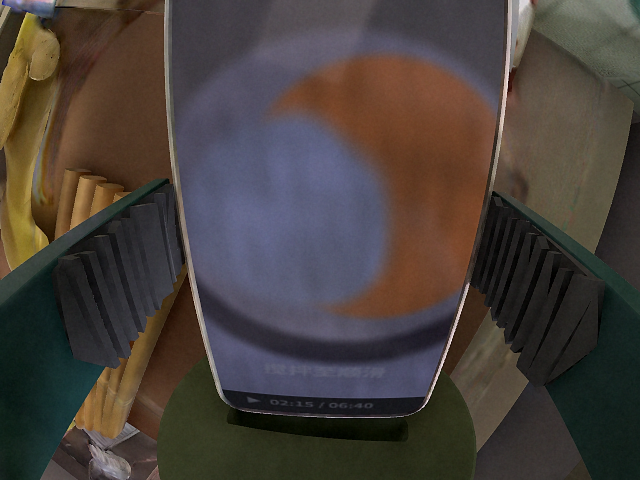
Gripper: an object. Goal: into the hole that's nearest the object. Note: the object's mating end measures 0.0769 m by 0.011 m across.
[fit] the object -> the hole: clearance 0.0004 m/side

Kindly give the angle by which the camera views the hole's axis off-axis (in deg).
30°

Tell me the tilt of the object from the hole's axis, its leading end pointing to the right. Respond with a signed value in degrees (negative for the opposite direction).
-1

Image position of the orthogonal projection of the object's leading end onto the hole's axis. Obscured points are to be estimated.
(316, 403)

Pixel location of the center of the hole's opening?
(316, 425)

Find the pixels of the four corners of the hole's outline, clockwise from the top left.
(232, 401), (407, 418), (408, 441), (224, 422)

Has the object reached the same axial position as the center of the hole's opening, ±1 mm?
no

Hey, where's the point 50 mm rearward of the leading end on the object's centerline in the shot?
(328, 307)

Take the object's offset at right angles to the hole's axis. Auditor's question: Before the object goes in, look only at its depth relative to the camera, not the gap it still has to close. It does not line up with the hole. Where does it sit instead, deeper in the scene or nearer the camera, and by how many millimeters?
Nearer the camera, 2 mm

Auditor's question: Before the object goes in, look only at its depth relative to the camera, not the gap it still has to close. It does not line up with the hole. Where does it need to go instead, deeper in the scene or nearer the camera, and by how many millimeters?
Deeper in the scene, 2 mm

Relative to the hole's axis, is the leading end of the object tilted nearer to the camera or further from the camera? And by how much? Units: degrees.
nearer, 1°

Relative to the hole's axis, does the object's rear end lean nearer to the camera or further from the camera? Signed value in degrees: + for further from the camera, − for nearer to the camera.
+1

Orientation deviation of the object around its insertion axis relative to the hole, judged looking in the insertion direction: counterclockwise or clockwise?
counterclockwise

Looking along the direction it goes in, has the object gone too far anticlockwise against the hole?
Yes

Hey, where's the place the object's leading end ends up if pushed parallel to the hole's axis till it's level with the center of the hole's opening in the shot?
(322, 429)

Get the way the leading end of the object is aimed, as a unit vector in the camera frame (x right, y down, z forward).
[-0.03, 0.90, 0.44]

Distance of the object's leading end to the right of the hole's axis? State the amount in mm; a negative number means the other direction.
+2

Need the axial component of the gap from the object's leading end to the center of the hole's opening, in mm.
17 mm

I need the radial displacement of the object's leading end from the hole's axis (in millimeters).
3 mm
